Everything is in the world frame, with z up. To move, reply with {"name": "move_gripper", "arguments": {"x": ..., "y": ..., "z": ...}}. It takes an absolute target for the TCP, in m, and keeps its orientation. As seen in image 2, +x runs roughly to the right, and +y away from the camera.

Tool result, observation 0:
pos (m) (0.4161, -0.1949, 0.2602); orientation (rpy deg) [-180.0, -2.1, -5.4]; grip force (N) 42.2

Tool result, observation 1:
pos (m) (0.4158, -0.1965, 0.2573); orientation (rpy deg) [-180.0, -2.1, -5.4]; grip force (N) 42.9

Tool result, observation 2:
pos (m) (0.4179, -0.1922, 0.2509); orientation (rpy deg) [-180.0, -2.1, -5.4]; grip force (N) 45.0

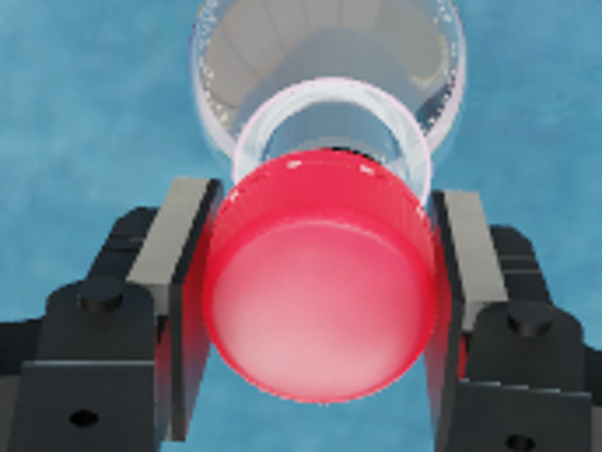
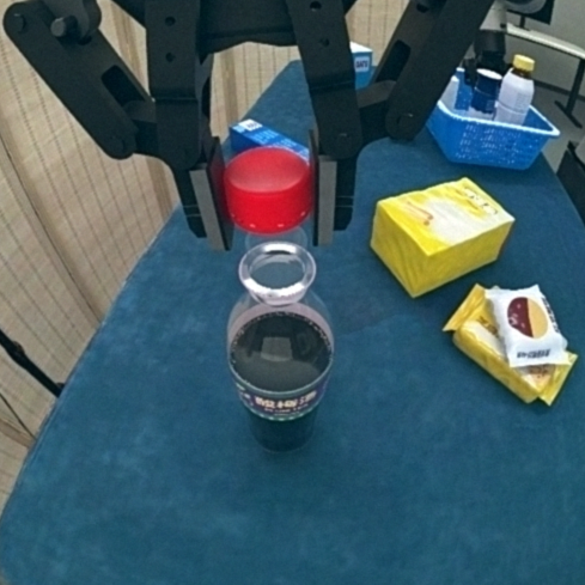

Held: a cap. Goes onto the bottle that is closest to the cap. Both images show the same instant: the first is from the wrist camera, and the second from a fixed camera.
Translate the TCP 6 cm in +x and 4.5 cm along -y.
{"name": "move_gripper", "arguments": {"x": 0.4779, "y": -0.2372, "z": 0.2509}}
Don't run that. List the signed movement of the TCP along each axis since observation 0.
(0.0018, 0.0027, -0.0093)
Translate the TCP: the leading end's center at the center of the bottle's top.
{"name": "move_gripper", "arguments": {"x": 0.4196, "y": -0.1939, "z": 0.2345}}
